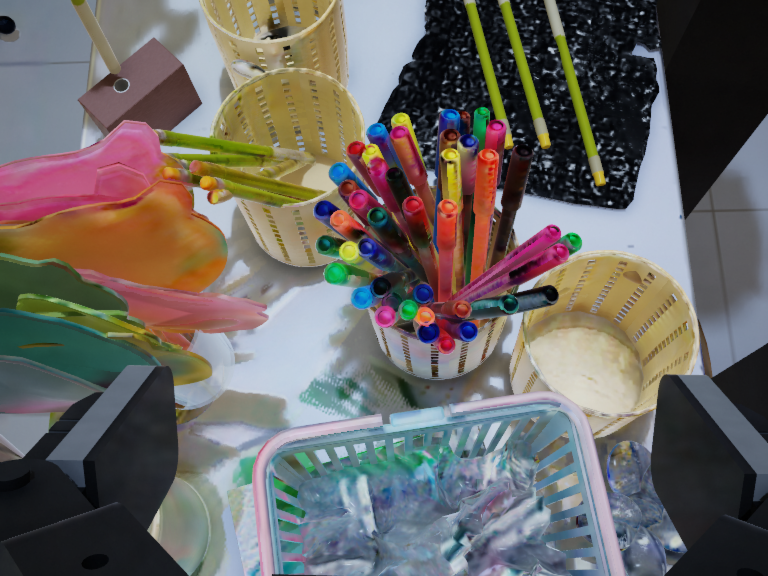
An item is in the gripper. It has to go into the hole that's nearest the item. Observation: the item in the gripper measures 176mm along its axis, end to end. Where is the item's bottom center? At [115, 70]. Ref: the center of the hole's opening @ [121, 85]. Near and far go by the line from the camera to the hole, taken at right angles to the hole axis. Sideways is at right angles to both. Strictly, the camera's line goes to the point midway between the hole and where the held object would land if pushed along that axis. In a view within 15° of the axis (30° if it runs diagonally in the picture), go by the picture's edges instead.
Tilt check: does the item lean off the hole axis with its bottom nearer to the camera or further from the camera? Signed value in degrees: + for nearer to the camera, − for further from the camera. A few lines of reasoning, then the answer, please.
Bottom at [115, 70]
50 mm back along its center line: [86, 15]
If it were straight, that would be at [84, 21]
The difference has a component of 4.0 px further from the camera
At about 1.47 px/mm, that's 4.0 / 1.47 = 2.7 mm
Its rear end leans asin(2.7 / 50) = 3° that way, so its bottom points nearer to the camera
=> 3
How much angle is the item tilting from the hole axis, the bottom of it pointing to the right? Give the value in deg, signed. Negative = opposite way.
-3
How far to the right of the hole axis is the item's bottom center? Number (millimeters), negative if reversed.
1.9
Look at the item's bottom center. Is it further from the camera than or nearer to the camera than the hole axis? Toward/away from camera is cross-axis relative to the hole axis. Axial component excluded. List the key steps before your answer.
Bottom at [115, 70], hole at [121, 85]
Gap along the axis ≈ 11.4 mm
Pushed straight in, it lands at [122, 80]
Its miss has a component of 3.6 px further from the camera
Scale that way ≈ 1.35 px/mm
Offset = 3.6 / 1.35 = 2.7 mm
=> Further
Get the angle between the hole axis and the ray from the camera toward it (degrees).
37
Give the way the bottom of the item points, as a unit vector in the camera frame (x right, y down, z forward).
[0.03, 0.38, 0.93]
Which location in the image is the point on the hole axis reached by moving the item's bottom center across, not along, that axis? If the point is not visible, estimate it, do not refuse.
[115, 75]
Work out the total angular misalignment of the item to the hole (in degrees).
4
